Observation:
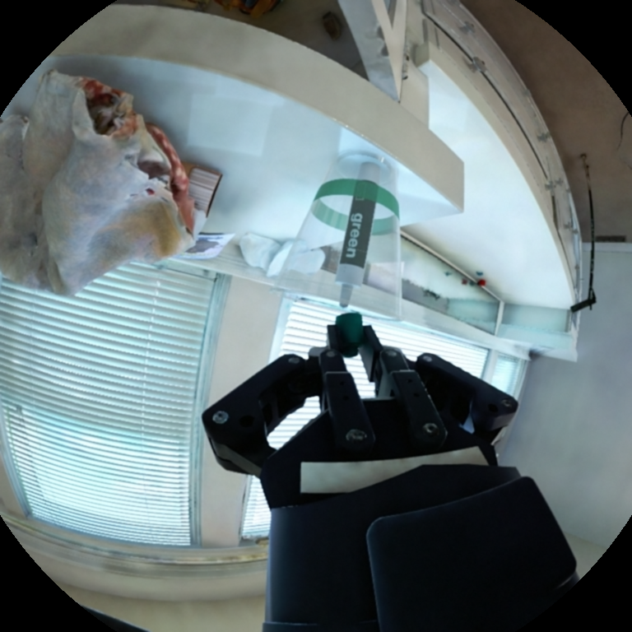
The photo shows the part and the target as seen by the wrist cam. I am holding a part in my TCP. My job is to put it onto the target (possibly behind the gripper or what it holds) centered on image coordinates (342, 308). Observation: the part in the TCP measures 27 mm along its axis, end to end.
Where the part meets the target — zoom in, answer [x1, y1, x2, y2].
[280, 270, 380, 370]
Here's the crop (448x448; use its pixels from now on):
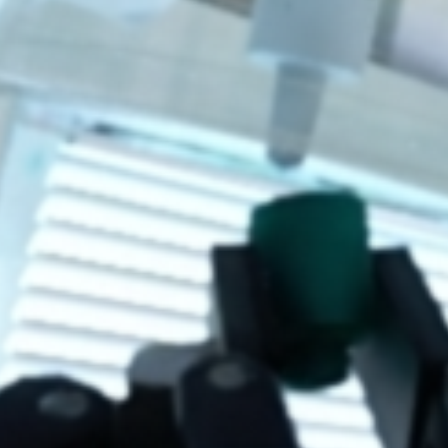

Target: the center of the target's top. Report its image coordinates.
(281, 170)

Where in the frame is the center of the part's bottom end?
(307, 207)

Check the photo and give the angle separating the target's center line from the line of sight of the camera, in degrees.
86 degrees

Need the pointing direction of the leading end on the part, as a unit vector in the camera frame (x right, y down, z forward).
[0.00, -0.94, 0.34]

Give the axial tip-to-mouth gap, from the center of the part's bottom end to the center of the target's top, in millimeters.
4.3 mm

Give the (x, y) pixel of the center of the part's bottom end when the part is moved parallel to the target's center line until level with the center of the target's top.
(313, 179)

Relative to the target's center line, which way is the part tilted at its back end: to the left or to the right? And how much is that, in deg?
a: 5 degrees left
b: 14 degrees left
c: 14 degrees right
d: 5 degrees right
c

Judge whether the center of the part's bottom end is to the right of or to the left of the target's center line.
right

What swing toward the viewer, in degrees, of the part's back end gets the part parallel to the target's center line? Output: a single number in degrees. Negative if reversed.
-19
